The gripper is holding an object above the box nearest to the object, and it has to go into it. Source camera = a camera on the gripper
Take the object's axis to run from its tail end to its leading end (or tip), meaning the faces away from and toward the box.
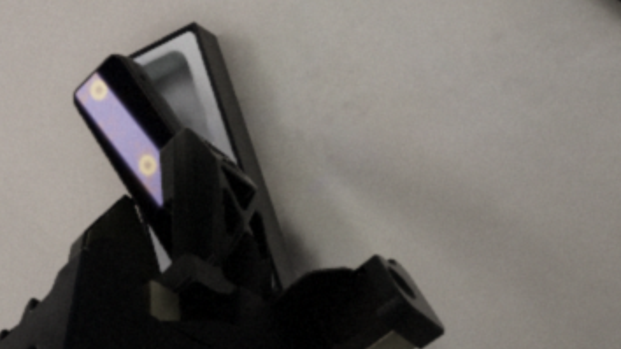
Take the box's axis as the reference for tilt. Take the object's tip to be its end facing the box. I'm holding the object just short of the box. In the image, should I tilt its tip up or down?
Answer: Down

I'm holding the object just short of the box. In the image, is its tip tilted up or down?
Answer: Up

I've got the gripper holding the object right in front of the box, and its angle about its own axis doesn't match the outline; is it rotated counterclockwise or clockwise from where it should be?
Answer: It's rotated 18° counterclockwise from where it should be.
